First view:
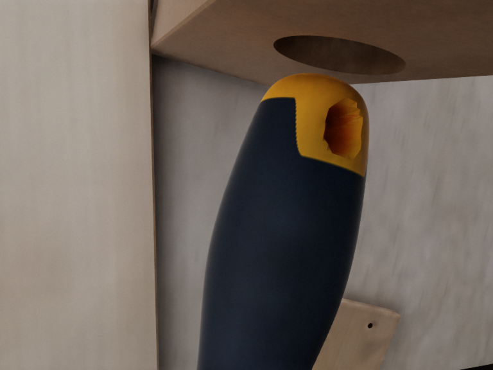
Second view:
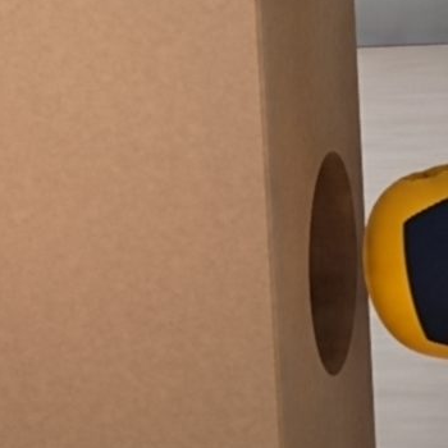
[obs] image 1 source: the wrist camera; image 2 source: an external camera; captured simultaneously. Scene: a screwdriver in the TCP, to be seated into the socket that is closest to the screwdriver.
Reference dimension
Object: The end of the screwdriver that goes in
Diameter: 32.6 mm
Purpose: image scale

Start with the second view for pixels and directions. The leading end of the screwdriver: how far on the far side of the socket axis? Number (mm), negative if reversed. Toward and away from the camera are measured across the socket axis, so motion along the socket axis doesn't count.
-2.3

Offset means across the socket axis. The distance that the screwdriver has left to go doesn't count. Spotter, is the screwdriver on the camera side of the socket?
Yes

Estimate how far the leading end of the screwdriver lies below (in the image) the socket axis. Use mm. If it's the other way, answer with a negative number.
1.2

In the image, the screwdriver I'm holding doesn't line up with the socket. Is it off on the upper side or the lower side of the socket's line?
lower

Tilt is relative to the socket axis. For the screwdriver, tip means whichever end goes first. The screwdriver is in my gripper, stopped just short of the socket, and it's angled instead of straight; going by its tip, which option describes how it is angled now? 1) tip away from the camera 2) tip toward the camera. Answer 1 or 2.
1

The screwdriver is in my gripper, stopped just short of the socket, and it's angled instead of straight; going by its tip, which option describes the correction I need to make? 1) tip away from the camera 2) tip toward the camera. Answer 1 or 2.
2

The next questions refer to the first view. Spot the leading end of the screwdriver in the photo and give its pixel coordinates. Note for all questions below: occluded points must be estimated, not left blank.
[321, 81]

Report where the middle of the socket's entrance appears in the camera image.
[337, 57]

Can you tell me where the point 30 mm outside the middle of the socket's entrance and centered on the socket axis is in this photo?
[310, 172]

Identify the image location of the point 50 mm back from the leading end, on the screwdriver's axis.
[273, 273]

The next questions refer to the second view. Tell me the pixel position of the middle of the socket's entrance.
[333, 263]

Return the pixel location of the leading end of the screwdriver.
[374, 271]

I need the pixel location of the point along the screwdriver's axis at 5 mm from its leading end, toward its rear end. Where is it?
[406, 267]

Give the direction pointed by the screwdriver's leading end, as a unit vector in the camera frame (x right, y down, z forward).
[-0.87, 0.14, 0.48]

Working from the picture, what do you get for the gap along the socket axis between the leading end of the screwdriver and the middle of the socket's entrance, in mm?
6.7 mm

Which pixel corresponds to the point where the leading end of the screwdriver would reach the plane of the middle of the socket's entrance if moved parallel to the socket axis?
[330, 271]

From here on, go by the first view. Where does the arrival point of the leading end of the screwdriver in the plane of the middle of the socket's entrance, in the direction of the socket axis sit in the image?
[327, 55]

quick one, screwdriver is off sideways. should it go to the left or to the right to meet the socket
to the right

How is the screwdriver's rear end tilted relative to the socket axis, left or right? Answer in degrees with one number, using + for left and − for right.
1
